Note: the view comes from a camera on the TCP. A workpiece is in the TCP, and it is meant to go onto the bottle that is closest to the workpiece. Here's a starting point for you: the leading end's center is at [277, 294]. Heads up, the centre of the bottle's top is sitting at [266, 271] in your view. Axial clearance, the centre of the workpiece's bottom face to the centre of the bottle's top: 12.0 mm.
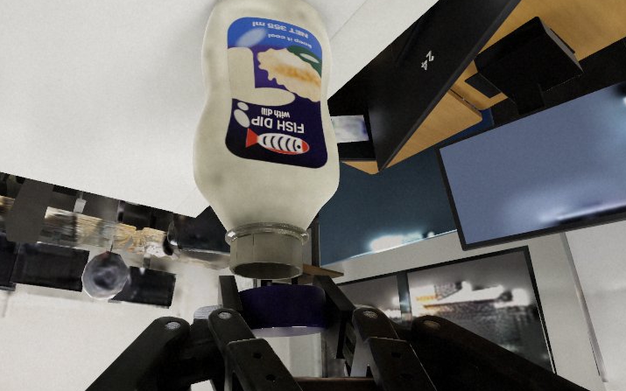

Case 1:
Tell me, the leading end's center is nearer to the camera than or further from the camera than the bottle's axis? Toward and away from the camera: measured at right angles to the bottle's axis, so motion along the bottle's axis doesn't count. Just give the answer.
nearer
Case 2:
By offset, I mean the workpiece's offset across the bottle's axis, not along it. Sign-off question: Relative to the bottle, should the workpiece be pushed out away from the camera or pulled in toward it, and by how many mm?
Out away from the camera, 6.1 mm
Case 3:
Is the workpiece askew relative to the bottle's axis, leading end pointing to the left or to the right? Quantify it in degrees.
left, 5°
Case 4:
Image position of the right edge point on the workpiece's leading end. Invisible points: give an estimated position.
[324, 292]
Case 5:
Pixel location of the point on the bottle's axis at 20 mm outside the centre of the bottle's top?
[265, 313]
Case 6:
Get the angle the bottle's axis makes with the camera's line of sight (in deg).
76°
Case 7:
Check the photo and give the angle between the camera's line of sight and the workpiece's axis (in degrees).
78°
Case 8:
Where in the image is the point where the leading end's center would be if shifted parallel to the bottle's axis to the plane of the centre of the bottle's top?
[277, 268]
